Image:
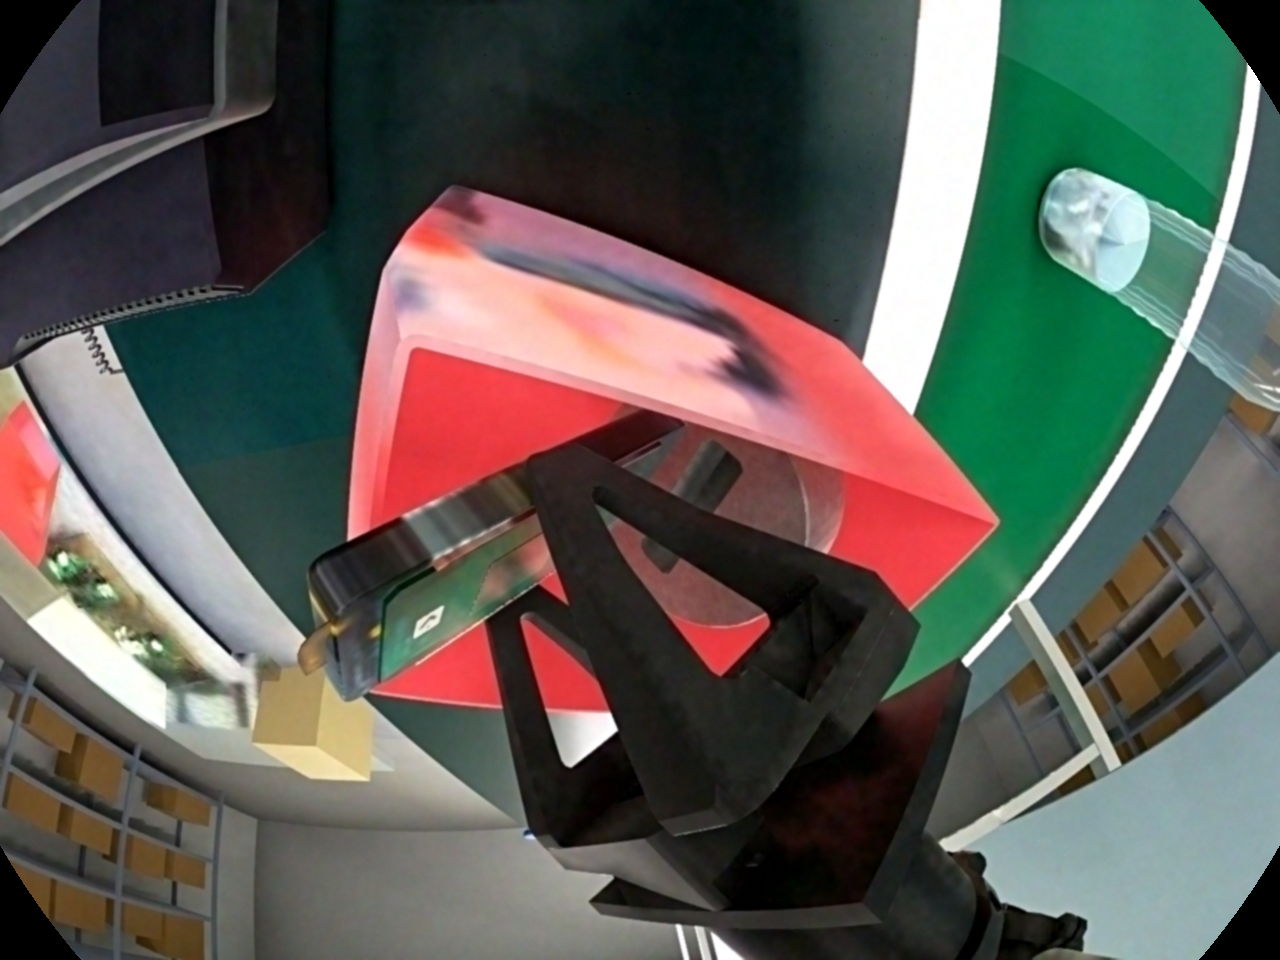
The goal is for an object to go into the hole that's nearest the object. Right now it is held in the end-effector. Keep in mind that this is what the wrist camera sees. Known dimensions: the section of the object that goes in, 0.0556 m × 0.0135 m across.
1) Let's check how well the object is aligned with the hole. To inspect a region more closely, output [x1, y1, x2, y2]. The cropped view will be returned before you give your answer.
[90, 170, 770, 850]
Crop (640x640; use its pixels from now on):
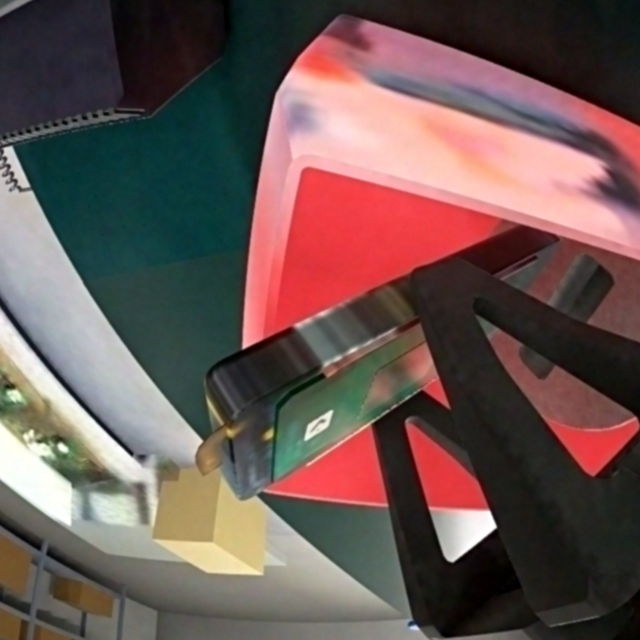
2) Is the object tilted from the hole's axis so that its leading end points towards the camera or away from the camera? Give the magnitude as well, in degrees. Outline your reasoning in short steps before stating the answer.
Leading end at (516, 280)
50 mm back along its center line: (414, 339)
If it were straight, that would be at (403, 319)
The difference has a component of 1.5 px towards the camera
At about 1.99 px/mm, that's 1.5 / 1.99 = 0.8 mm
Its rear end leans asin(0.8 / 50) = 1° that way, so its leading end points away from the camera
Answer: Away, 1°
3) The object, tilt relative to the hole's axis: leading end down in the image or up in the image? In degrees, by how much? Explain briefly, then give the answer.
Leading end at (516, 280)
50 mm back along its center line: (414, 339)
If it were straight, that would be at (403, 319)
The difference has a component of 22.8 px down in the image
At about 3.58 px/mm, that's 22.8 / 3.58 = 6.4 mm
Its rear end leans asin(6.4 / 50) = 7° that way, so its leading end points up in the image
Answer: Up, 7°
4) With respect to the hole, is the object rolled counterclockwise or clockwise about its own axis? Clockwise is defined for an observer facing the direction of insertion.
Clockwise
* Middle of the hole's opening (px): (561, 321)
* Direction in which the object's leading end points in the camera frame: [0.57, -0.34, 0.75]
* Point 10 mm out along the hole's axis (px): (545, 328)
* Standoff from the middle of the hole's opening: 18.9 mm
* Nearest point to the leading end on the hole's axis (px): (531, 335)
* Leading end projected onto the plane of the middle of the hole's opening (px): (547, 270)
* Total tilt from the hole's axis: 7°
